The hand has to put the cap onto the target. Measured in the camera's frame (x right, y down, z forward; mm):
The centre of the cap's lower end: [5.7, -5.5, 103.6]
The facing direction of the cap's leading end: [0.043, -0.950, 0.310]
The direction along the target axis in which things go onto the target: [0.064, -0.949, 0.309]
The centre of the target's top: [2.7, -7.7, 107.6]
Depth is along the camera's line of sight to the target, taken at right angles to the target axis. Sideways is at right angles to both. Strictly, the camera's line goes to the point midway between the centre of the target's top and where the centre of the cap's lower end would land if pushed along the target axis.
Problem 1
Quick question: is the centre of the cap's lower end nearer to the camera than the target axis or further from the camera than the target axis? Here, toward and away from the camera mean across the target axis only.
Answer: Nearer
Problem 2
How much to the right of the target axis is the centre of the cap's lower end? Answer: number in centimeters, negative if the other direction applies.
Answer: 0.32
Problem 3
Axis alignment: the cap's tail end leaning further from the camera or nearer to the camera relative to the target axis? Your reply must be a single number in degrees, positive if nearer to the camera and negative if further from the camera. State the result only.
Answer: 0
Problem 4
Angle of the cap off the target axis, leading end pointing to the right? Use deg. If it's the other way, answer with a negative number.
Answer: -1
